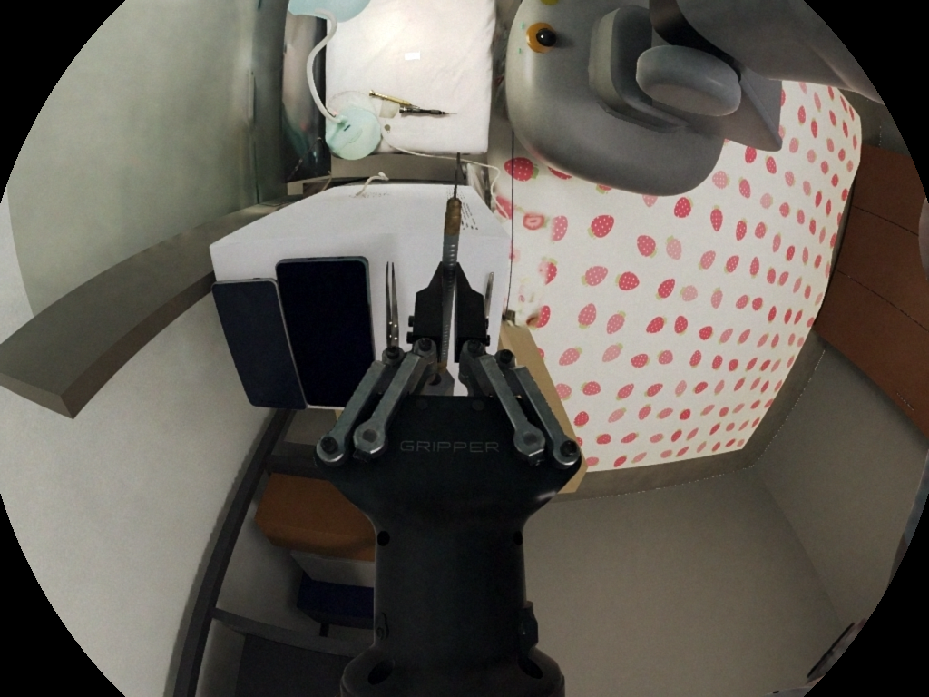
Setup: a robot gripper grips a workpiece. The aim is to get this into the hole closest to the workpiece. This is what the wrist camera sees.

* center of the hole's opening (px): (433, 378)
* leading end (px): (441, 371)
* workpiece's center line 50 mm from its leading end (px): (444, 326)
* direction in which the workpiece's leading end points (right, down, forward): [-0.09, 0.63, 0.77]
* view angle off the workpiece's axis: 36 deg
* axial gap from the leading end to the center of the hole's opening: 16.2 mm
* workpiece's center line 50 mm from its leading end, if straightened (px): (444, 323)
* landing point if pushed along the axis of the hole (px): (440, 383)
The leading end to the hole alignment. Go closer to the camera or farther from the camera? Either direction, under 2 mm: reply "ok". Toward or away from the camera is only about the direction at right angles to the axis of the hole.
farther
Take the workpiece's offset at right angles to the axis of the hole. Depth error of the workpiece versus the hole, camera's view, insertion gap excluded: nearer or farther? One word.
nearer
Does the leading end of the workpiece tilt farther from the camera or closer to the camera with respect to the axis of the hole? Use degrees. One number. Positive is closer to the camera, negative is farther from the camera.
-3
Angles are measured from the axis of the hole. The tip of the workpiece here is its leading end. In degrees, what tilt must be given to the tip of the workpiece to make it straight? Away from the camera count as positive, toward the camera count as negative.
-3°
